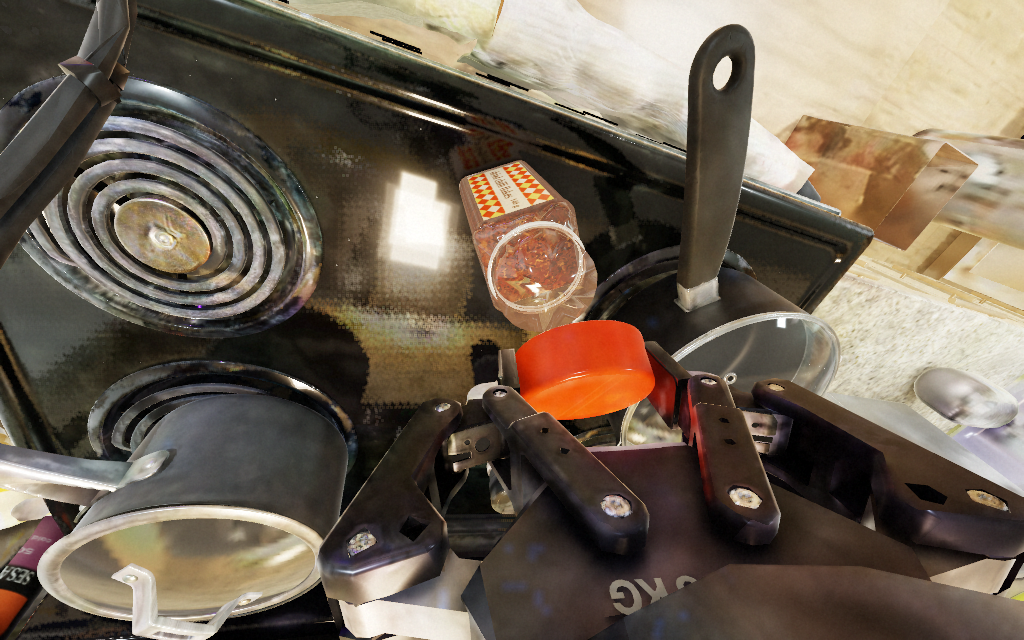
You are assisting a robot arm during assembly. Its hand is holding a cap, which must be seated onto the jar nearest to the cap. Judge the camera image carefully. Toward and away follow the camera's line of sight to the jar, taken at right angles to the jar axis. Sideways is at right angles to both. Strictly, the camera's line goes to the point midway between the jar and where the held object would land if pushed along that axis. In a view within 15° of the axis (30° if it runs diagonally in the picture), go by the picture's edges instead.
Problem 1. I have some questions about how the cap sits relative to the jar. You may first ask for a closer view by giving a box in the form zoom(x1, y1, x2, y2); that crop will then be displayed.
zoom(420, 180, 690, 450)
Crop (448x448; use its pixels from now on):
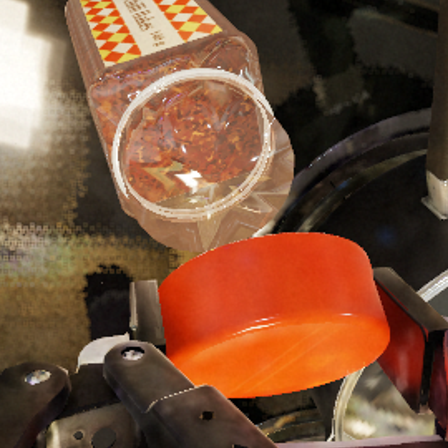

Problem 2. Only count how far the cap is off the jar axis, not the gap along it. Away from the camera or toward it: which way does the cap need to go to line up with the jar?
toward

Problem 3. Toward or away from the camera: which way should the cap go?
Toward the camera

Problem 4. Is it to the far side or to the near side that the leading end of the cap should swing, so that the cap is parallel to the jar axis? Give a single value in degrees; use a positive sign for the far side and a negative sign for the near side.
20

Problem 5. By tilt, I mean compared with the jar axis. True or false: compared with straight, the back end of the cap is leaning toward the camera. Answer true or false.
false

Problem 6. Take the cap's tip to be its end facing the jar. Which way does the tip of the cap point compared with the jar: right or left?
Right

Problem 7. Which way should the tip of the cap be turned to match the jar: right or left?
Left
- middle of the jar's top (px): (213, 182)
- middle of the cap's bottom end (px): (260, 287)
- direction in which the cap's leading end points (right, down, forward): [-0.10, -0.84, 0.53]
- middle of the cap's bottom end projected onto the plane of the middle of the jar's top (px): (225, 221)
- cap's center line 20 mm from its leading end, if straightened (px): (287, 339)
